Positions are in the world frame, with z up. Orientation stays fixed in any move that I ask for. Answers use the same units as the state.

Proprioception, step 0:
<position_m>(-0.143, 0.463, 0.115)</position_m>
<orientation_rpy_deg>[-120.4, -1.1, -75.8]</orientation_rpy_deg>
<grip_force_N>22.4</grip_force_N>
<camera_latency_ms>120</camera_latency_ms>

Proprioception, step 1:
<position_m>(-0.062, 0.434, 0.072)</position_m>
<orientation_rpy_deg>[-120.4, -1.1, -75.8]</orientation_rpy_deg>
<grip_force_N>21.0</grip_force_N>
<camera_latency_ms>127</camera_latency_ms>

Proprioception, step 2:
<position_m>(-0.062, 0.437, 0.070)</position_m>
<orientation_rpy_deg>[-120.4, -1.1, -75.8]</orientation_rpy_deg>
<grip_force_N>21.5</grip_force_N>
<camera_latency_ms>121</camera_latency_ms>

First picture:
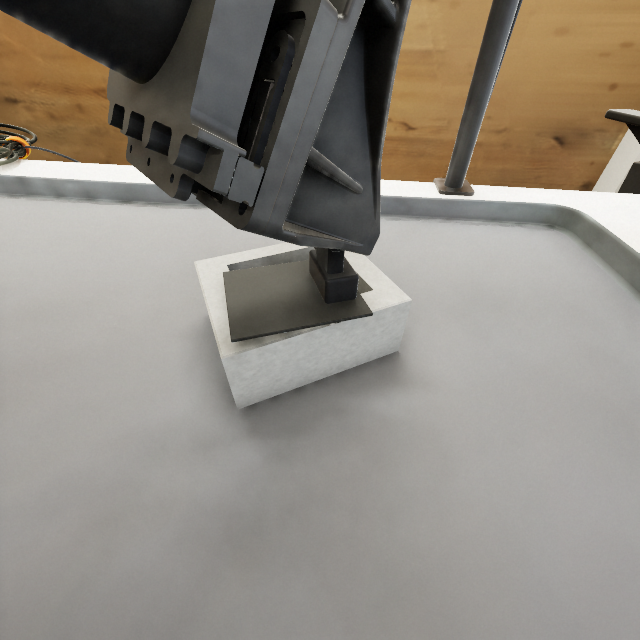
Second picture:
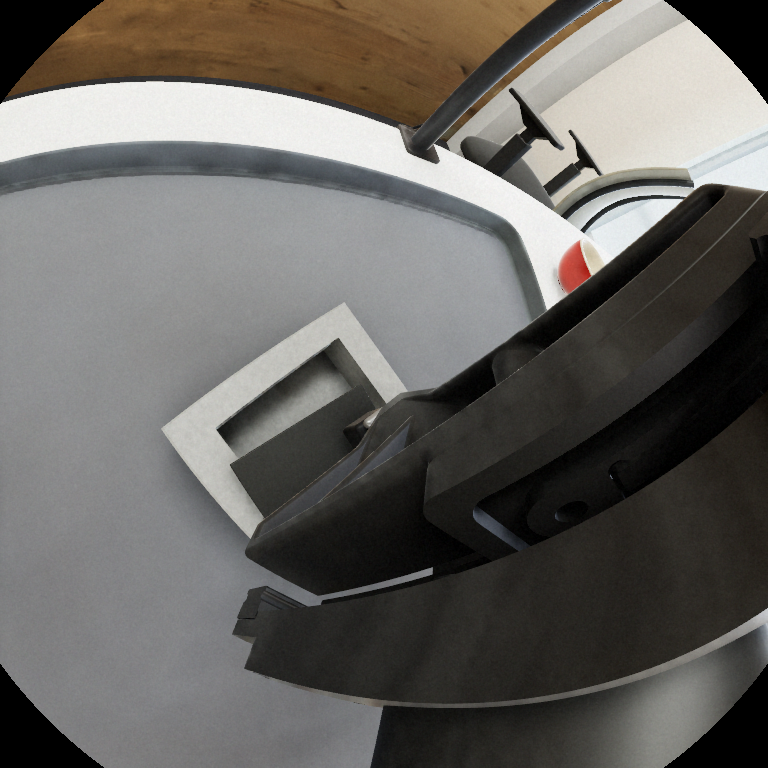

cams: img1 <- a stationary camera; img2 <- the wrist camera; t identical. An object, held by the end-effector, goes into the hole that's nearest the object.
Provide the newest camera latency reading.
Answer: 121 ms
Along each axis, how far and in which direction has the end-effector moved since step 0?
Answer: (0.081, -0.026, -0.045)
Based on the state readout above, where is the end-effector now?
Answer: (-0.062, 0.437, 0.070)
